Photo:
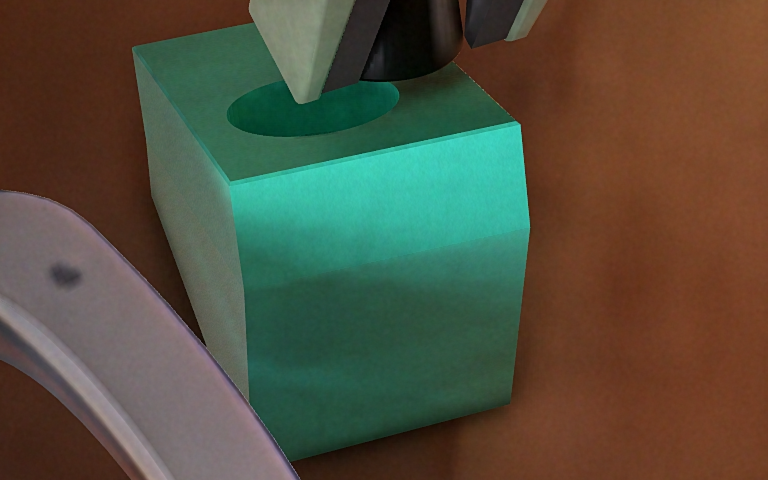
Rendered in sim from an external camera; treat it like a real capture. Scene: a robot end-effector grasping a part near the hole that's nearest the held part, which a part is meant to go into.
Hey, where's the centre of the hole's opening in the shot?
(312, 104)

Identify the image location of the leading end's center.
(386, 45)

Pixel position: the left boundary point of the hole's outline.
(226, 114)

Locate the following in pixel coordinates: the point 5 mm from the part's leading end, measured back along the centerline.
(385, 21)

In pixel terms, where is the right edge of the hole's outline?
(399, 93)

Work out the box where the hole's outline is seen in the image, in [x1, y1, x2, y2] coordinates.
[226, 73, 399, 136]

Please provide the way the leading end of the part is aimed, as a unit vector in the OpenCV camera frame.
[0.04, 0.84, 0.53]

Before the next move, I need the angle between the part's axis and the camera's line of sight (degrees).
62°

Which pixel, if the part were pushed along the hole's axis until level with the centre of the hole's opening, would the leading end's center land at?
(390, 81)

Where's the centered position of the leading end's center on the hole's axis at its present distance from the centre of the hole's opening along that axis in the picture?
(308, 67)

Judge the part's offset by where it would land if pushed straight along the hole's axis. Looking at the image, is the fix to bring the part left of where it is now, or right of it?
The fix is to bring it left.

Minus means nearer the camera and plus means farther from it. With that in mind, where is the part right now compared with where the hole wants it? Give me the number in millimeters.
+7.3 mm

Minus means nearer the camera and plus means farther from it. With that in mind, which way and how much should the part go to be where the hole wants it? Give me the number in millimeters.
-7.3 mm

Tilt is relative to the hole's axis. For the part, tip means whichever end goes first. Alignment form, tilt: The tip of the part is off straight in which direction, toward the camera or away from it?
The tip is off straight by 9° away from the camera.

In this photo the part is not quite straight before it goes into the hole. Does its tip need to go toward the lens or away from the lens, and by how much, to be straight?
Toward the lens, 9°

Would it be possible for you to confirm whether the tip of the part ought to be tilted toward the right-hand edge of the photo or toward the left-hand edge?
It ought to be tilted toward the right-hand edge.

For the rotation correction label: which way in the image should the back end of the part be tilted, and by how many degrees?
Left, 3°
